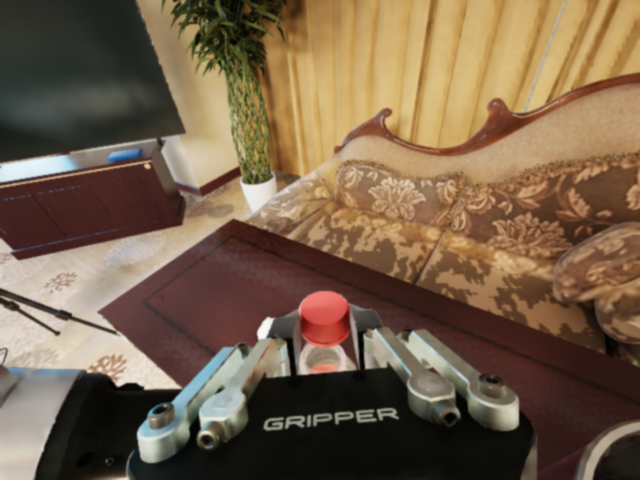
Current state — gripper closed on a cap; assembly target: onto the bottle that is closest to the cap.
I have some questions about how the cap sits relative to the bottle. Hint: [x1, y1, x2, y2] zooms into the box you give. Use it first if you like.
[240, 300, 390, 450]
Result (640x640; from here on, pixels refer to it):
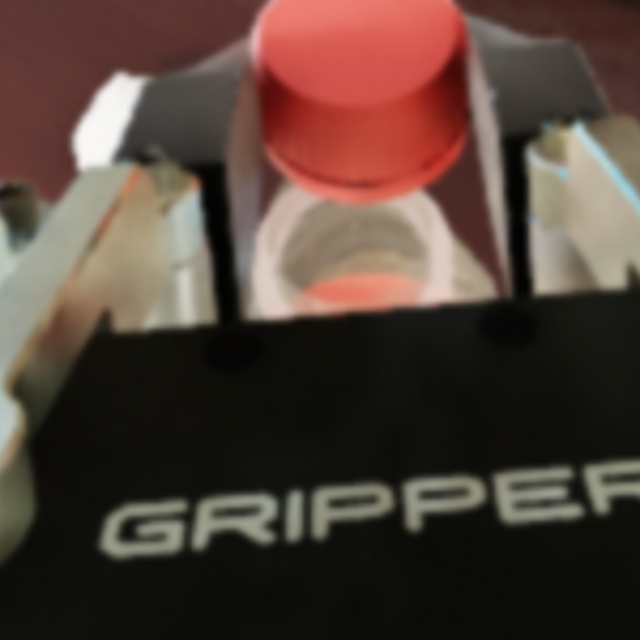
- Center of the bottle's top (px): [352, 257]
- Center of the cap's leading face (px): [364, 114]
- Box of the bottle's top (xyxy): [252, 166, 453, 363]
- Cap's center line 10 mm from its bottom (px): [360, 66]
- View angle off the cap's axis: 41°
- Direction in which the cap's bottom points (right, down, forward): [0.06, 0.85, 0.52]
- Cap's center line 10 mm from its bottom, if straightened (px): [359, 73]
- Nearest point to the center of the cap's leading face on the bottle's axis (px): [338, 150]
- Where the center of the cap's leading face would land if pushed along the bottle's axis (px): [375, 222]

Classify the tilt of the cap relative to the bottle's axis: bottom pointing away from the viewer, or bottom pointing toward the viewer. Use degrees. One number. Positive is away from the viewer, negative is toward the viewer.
-7

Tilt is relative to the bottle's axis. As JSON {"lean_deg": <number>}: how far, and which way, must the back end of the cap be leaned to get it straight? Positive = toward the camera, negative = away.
{"lean_deg": 7}

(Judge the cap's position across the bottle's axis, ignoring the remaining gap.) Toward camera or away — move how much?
5 mm toward the camera.

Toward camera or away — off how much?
5 mm away from the camera.
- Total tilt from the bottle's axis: 7°
